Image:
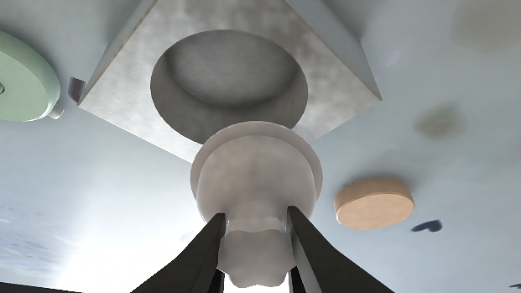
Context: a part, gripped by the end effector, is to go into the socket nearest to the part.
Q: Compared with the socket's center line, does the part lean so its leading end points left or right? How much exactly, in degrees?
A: 1 degree right

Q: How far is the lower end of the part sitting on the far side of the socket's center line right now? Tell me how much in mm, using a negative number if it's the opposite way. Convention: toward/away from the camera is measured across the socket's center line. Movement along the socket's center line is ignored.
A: 29.0

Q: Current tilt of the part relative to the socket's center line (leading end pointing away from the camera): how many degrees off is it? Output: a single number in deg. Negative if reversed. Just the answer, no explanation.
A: 22

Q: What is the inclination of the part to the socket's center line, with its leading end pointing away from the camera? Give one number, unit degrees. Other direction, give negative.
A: 22

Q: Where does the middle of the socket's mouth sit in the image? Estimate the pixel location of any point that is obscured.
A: [230, 100]

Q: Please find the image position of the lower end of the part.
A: [256, 179]

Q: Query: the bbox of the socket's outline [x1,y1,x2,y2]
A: [150, 29, 307, 149]

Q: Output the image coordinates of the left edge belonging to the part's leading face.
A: [192, 176]

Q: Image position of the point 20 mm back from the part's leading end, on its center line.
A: [256, 211]

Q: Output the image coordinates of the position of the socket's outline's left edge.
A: [151, 97]

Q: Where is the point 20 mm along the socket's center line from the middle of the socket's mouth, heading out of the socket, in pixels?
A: [227, 141]

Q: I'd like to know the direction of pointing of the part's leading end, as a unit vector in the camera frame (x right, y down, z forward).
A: [-0.01, -0.46, 0.89]

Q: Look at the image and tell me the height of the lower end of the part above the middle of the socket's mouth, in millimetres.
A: 15.0

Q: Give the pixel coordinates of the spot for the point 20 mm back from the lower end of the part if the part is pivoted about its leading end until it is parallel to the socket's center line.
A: [256, 224]

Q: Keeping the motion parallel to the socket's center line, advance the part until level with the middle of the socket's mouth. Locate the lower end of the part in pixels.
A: [256, 150]
